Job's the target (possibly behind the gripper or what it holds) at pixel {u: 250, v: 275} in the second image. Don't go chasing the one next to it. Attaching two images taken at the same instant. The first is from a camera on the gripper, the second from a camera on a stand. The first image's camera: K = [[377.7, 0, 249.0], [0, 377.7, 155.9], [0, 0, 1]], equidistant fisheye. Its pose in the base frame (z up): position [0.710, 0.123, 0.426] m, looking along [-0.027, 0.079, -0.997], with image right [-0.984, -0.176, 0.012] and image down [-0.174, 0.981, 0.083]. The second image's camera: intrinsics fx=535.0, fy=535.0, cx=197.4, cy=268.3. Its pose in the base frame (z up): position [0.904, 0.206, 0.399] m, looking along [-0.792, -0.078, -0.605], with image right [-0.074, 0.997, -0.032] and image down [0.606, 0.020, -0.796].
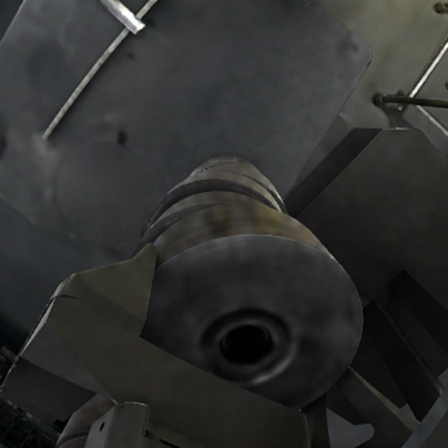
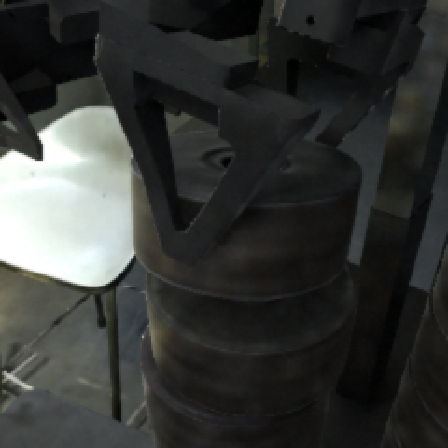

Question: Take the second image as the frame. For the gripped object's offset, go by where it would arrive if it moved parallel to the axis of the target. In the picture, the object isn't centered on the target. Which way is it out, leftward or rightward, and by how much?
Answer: Leftward, 5.8 mm
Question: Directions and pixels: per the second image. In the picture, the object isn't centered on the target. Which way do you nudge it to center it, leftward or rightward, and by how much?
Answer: Rightward, 5.8 mm
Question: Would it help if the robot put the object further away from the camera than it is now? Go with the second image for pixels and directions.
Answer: No
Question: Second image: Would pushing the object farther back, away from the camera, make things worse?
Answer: Yes
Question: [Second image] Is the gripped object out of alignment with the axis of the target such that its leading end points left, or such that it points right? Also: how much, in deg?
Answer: left, 3 degrees
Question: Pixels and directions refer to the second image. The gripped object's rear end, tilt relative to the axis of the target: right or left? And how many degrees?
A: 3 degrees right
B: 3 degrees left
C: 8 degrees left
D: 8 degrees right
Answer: A
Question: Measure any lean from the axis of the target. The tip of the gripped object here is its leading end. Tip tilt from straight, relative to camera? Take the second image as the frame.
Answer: 8° toward the camera.
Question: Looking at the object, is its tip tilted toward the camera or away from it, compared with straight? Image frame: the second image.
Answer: toward
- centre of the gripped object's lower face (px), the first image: [235, 298]
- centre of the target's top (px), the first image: [216, 295]
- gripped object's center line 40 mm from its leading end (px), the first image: [247, 347]
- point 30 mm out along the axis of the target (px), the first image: [211, 324]
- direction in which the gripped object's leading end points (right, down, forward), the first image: [-0.14, -0.15, 0.98]
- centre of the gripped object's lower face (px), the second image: [238, 243]
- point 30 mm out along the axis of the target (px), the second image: [252, 220]
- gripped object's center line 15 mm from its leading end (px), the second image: [241, 214]
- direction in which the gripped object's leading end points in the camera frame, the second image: [-0.03, 0.87, 0.49]
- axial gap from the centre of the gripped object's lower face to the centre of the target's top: 11.0 mm
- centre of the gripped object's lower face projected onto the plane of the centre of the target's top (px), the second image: [238, 263]
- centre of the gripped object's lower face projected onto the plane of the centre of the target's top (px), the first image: [236, 289]
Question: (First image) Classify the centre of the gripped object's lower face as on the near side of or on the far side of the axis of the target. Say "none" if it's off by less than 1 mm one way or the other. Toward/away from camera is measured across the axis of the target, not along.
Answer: near side
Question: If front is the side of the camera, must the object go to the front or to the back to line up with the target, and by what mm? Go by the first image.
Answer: To the back, 5.0 mm.
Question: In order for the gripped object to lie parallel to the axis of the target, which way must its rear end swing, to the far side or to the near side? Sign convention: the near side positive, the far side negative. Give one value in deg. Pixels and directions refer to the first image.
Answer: 3
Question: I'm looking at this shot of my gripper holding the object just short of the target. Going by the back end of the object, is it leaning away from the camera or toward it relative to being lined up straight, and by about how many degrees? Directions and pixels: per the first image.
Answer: Away from the camera, 3°
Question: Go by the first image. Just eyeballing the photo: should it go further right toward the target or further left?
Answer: It should go further left.
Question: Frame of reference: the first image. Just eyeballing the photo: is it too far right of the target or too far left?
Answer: It's too far right.
